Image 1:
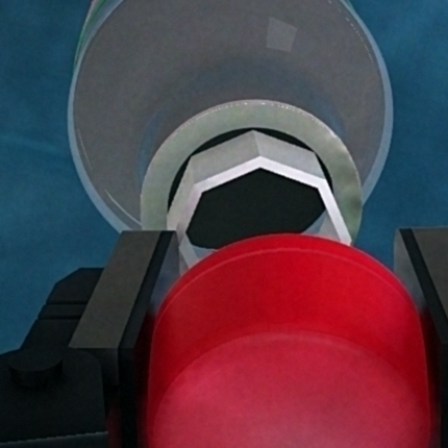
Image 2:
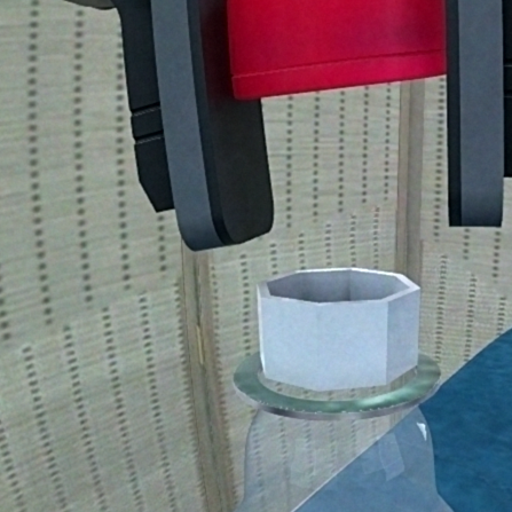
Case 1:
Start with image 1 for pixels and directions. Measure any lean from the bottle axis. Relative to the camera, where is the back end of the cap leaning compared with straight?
Away from the camera

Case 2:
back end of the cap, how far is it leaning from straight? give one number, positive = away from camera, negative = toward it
+9°

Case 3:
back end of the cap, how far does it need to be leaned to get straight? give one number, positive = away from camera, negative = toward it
-9°

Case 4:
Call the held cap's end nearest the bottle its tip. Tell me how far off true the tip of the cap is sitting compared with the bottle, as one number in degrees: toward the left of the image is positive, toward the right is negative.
-8°
